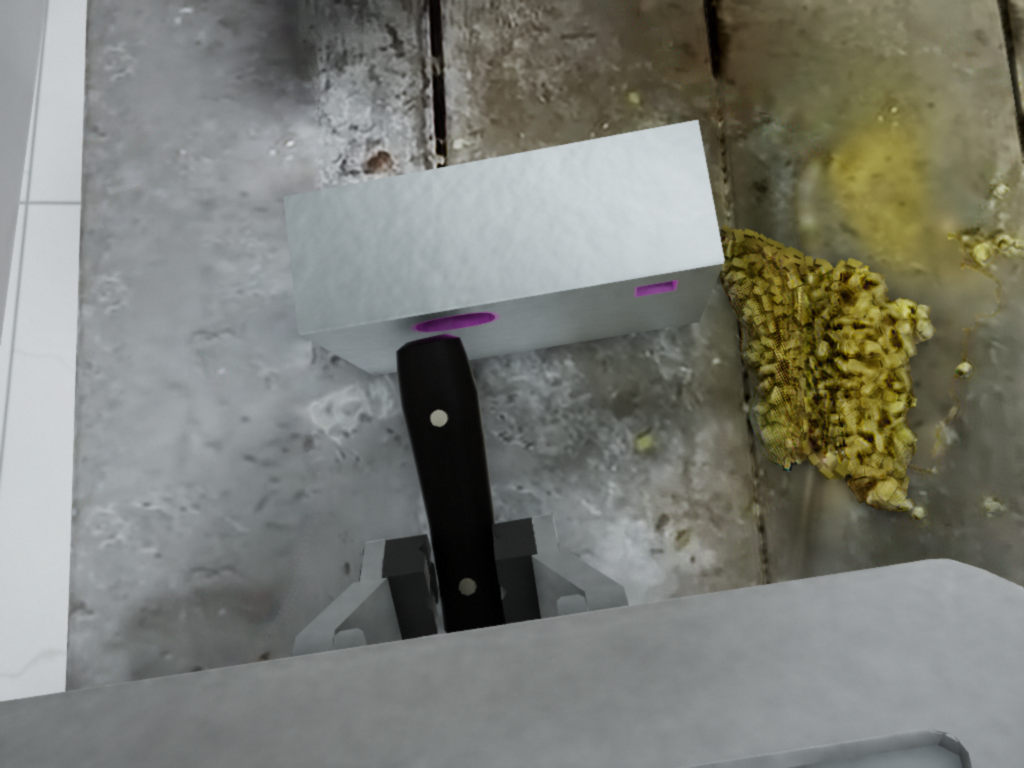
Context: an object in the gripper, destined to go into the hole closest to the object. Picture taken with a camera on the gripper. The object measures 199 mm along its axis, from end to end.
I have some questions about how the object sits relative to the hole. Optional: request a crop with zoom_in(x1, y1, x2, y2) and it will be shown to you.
zoom_in(290, 190, 700, 600)
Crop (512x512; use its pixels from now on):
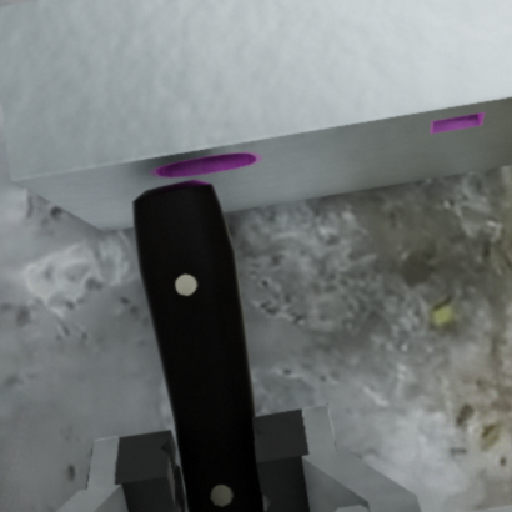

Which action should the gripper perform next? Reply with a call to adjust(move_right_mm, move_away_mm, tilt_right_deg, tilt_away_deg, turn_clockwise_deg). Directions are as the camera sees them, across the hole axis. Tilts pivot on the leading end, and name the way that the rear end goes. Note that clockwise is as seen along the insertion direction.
adjust(6.4, -0.3, -1, -10, 0)
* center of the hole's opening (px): (206, 165)
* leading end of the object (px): (174, 182)
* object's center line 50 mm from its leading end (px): (213, 439)
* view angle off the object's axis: 87°
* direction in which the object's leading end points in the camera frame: [-0.15, -0.99, -0.02]
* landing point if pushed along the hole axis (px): (173, 170)
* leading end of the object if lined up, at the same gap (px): (208, 178)
